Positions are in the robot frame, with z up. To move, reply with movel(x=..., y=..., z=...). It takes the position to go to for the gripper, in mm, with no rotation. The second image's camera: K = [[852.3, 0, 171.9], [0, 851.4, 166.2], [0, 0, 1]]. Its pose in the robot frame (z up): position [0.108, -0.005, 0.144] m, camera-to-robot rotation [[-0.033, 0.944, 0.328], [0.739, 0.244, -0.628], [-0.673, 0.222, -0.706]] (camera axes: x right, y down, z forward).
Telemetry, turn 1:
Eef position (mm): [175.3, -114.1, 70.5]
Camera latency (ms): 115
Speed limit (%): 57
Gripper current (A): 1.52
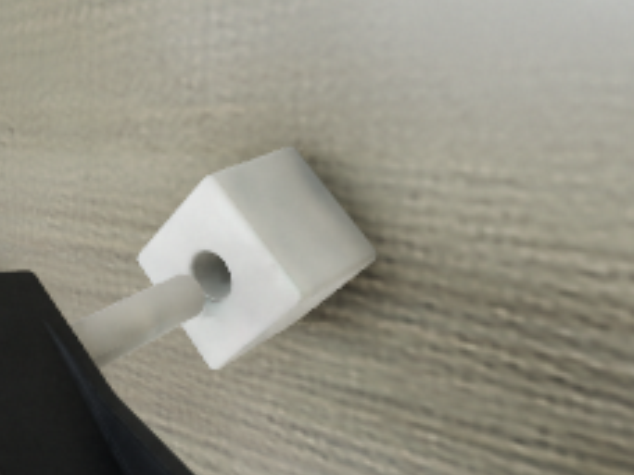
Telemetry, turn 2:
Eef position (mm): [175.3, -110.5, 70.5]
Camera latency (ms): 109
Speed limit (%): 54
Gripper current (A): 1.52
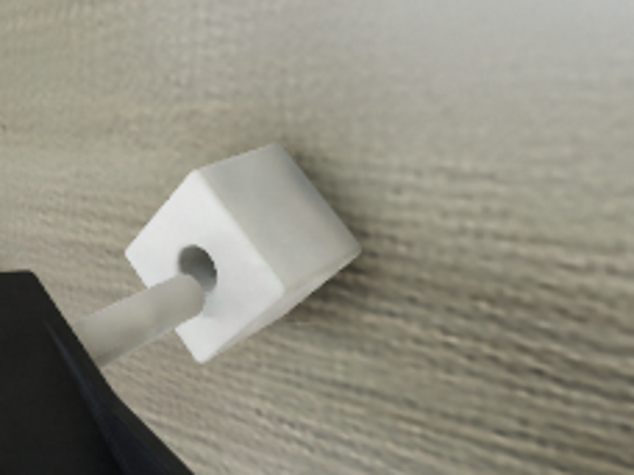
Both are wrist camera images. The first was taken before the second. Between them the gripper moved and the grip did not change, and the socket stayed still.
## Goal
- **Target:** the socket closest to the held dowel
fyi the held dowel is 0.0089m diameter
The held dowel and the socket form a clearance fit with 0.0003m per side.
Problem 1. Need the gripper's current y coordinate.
-110.5

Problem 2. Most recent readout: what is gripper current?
1.52 A
